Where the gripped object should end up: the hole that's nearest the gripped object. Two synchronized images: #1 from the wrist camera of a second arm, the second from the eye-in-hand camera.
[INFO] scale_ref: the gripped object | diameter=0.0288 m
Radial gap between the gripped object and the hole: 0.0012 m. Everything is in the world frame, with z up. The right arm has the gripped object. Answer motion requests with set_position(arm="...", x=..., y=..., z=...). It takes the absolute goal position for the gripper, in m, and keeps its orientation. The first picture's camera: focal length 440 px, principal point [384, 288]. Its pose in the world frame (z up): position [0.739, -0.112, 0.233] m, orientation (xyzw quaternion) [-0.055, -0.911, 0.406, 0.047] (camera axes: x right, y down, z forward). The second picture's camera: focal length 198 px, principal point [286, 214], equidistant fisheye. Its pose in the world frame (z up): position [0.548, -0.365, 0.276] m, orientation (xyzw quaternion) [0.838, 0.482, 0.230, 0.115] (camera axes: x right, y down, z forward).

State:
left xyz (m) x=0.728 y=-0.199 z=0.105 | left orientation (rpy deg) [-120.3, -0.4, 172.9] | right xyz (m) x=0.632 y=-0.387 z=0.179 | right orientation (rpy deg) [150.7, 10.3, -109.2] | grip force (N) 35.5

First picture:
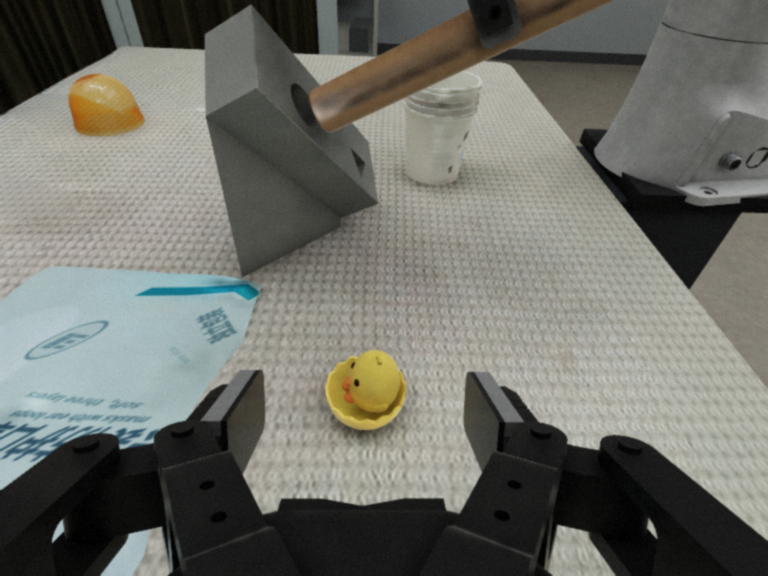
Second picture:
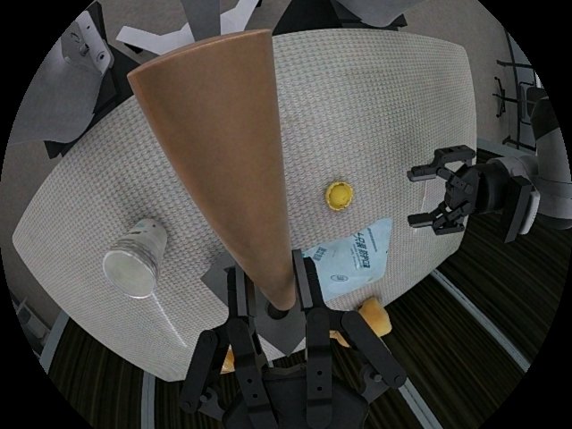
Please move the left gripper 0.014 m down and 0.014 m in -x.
set_position(arm="left", x=0.714, y=-0.199, z=0.091)
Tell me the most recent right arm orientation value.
[150.7, 10.3, -109.2]
